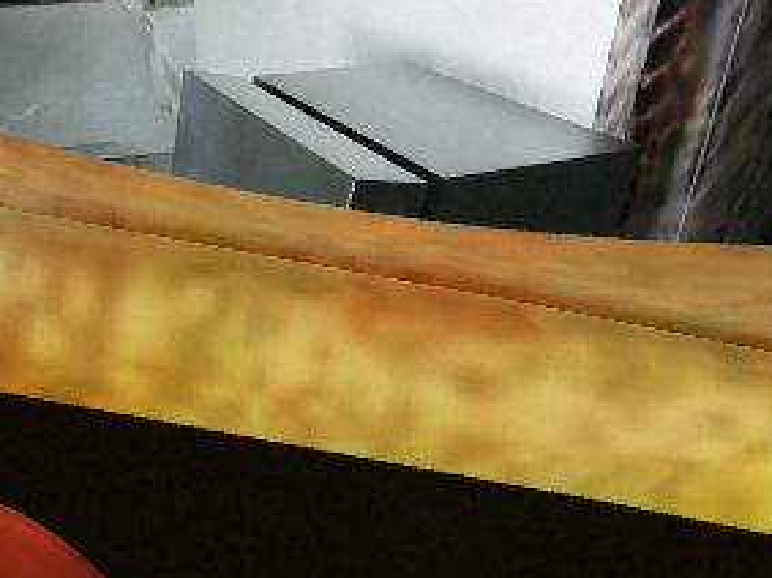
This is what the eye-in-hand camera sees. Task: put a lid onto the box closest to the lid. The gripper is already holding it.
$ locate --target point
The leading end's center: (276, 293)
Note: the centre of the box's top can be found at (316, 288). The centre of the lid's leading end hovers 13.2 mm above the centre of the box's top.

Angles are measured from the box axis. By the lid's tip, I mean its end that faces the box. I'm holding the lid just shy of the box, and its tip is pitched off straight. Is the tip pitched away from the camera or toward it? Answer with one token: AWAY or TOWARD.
AWAY
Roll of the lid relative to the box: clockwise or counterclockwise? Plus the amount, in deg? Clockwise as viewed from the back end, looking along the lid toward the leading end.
0°
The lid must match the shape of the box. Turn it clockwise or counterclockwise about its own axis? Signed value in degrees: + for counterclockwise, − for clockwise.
0
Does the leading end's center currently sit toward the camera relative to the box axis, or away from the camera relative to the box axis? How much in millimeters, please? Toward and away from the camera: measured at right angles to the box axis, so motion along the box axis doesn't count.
1.0 mm away
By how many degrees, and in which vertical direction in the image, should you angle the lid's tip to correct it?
9° up
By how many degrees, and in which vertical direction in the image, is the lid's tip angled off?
9° down
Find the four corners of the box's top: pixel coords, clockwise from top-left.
(252, 73), (447, 177), (383, 511), (248, 346)
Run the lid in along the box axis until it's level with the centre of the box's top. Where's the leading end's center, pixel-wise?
(314, 285)
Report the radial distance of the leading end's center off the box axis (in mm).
1.5
